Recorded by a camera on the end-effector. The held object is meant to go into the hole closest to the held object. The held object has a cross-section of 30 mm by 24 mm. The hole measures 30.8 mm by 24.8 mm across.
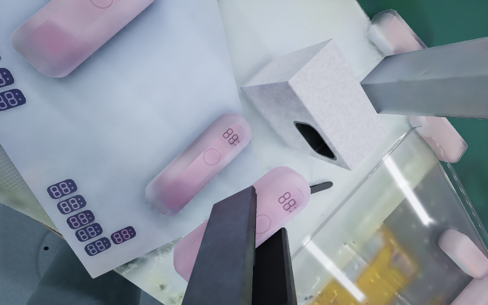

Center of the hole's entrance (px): [314, 140]
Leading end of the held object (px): [301, 177]
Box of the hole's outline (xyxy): [295, 122, 334, 158]
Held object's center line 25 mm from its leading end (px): [272, 201]
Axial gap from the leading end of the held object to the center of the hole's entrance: 24 mm
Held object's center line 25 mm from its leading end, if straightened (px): [275, 204]
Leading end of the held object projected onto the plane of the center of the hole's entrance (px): [326, 152]

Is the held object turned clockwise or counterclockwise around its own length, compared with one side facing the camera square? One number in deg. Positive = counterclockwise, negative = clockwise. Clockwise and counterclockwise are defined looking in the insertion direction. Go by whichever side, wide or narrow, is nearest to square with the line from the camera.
-33.9

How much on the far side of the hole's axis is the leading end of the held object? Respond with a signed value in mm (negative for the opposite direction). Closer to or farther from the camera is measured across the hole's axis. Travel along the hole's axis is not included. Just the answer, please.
2

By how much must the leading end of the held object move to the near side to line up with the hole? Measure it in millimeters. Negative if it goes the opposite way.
2

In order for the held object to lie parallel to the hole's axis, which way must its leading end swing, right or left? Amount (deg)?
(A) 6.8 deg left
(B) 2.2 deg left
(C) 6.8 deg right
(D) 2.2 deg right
A

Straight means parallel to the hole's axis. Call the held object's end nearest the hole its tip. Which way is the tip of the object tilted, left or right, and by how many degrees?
Right, 6.8 degrees

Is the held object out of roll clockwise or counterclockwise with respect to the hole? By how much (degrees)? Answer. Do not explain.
0.9 deg clockwise
